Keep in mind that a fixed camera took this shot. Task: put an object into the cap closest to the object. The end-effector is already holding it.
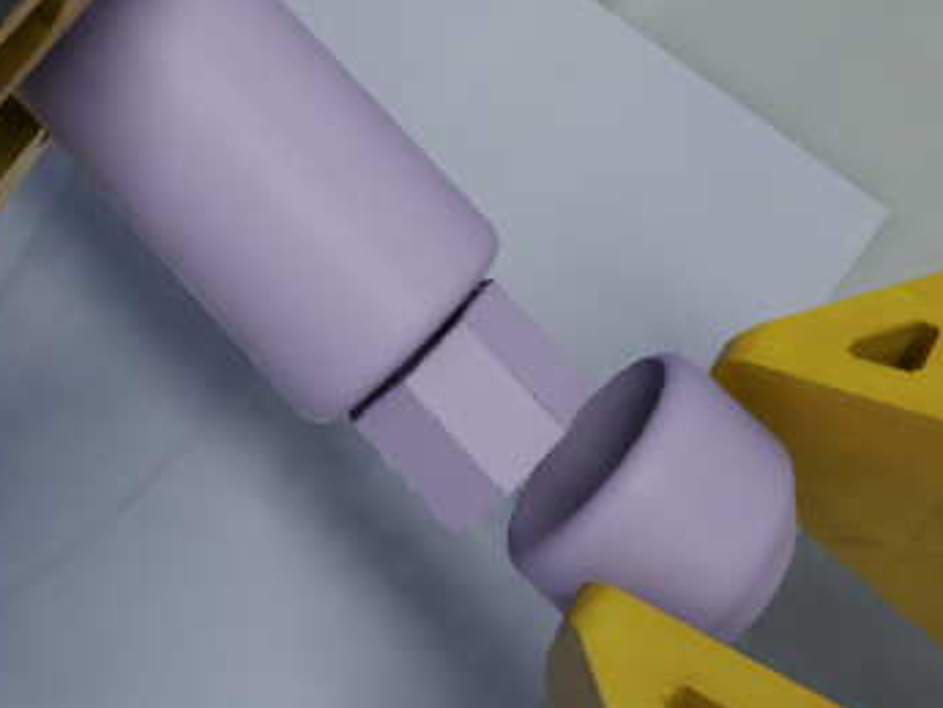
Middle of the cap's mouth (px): (588, 447)
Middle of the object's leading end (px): (517, 453)
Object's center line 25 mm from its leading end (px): (305, 223)
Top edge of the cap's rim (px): (660, 358)
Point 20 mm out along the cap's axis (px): (404, 276)
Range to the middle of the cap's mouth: 11.7 cm
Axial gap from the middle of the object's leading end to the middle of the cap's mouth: 3.8 mm
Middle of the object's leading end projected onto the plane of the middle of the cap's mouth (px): (552, 486)
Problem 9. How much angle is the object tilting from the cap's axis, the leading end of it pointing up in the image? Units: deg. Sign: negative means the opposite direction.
-4.3
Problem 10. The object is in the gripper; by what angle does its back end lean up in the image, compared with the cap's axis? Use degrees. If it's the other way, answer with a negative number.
+4.3
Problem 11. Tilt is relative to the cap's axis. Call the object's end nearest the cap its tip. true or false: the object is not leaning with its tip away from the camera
true
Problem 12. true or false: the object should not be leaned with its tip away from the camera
false
